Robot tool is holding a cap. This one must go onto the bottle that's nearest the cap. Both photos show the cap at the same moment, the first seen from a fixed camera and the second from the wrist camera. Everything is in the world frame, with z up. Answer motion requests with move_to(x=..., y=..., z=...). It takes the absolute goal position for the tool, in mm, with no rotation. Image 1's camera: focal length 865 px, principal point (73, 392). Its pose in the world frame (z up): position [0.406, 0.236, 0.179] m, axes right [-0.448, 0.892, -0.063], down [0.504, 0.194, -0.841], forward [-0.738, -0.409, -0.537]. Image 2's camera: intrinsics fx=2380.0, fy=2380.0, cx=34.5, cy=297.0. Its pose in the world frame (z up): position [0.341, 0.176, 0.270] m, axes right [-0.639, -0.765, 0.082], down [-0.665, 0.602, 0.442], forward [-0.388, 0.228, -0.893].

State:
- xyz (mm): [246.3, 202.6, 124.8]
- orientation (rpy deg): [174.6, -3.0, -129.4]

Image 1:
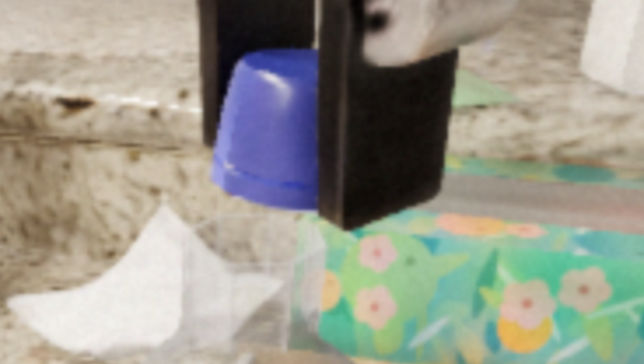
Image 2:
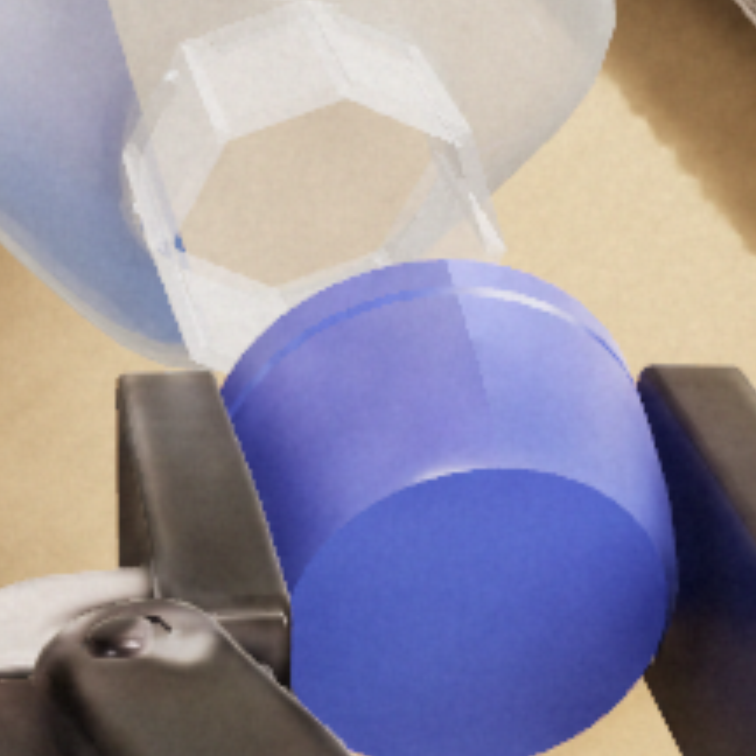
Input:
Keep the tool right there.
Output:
move_to(x=246.3, y=202.6, z=124.8)
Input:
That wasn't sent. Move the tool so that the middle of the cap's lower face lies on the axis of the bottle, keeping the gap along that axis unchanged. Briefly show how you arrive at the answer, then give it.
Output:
Now at [246.3, 202.6, 124.8]
Move by [14.1, -3.8, 0.0]
x: 246.3 + 14.1 = 260.4
y: 202.6 - 3.8 = 198.8
z: 124.8 + 0.0 = 124.8
=> move_to(x=260.4, y=198.8, z=124.8)
